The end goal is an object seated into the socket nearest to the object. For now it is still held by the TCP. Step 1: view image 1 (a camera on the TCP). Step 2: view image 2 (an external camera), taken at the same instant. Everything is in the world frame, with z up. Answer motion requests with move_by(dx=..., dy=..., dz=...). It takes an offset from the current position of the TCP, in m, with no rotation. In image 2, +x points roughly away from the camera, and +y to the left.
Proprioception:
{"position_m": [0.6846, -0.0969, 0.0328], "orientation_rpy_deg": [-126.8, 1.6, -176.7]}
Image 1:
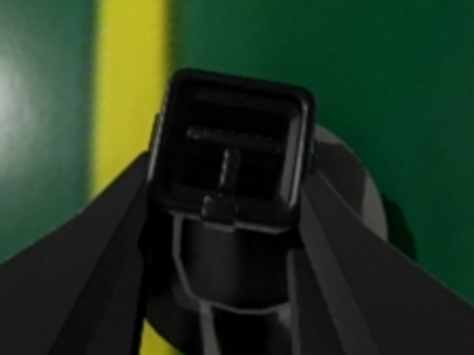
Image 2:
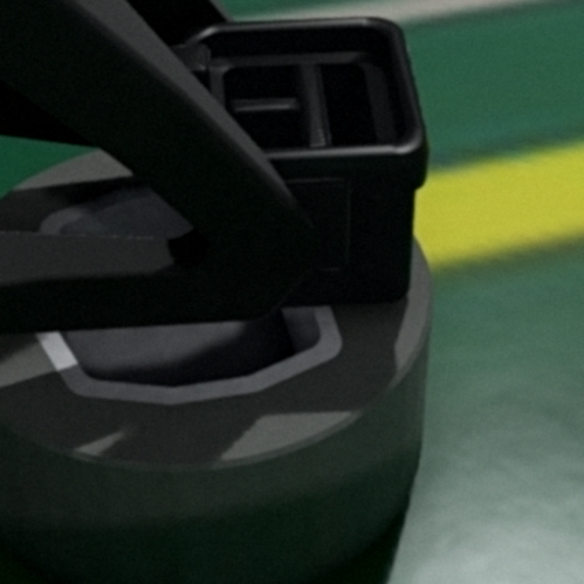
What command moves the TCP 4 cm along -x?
move_by(dx=-0.0400, dy=0.0000, dz=0.0000)
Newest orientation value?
[-126.8, 1.6, -176.7]
